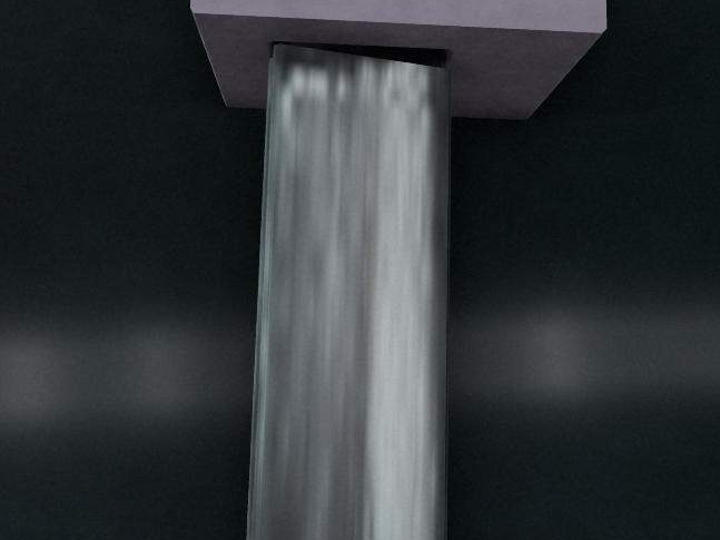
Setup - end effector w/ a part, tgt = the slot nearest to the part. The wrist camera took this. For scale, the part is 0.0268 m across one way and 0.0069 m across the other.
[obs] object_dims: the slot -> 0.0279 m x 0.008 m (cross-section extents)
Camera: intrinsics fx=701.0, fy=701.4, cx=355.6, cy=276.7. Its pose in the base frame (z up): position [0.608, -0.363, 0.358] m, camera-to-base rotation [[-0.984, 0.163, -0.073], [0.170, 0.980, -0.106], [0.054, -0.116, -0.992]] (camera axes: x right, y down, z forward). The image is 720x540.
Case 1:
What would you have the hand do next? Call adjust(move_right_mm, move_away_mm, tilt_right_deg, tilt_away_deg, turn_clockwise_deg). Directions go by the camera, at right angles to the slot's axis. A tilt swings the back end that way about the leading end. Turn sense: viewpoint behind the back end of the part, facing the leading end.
adjust(-0.2, 3.6, 0, 1, -12)

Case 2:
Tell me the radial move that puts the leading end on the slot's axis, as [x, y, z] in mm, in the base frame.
[0.0, 0.0, -3.6]

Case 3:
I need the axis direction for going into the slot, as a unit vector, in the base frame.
[-0.19, -0.98, 0.00]

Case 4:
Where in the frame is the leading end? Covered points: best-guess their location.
[361, 66]

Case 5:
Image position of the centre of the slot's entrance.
[360, 56]

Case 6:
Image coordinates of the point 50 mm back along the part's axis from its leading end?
[351, 407]

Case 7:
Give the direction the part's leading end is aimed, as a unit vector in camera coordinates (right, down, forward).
[0.03, -0.99, 0.13]

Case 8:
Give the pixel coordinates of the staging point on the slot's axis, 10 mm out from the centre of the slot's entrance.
[358, 119]

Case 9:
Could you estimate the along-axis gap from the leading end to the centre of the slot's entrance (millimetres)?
3.1 mm

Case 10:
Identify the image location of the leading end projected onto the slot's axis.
[359, 76]

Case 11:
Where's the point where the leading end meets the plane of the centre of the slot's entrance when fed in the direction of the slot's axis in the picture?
[361, 46]
